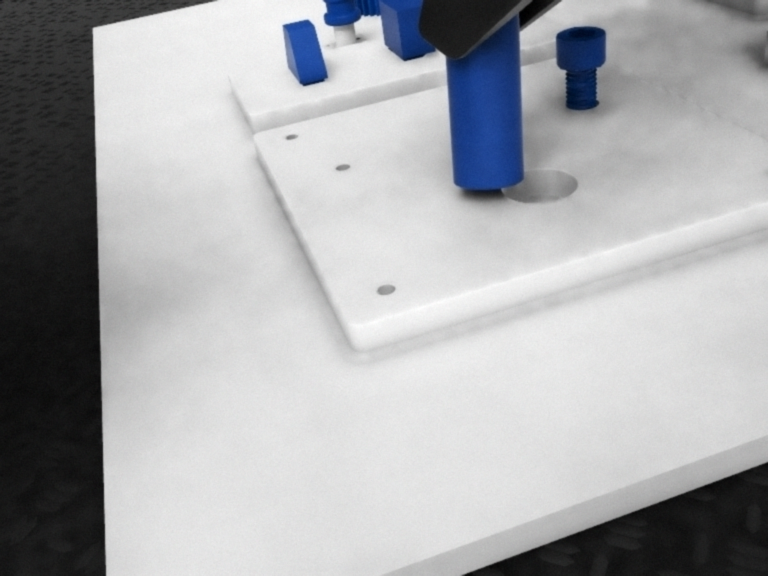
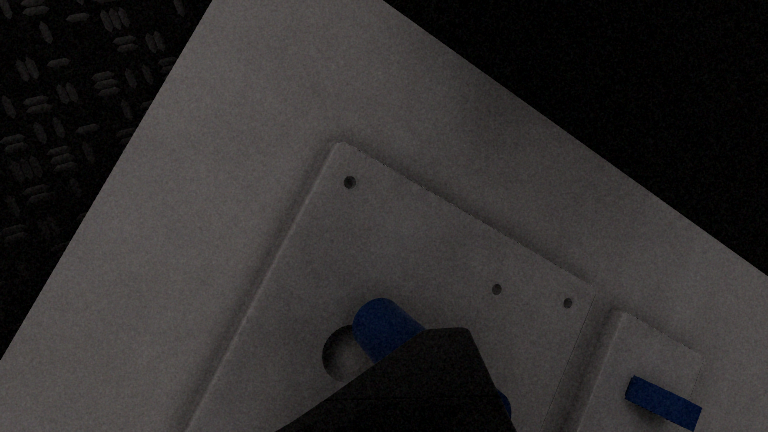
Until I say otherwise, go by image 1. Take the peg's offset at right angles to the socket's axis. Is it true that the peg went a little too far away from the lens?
No
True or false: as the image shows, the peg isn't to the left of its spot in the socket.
False
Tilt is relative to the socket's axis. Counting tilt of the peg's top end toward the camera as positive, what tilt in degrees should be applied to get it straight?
13°
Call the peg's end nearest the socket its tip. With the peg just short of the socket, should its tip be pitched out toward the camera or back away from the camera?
Back away from the camera
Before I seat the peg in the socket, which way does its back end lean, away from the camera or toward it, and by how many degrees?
Away from the camera, by 13 degrees.
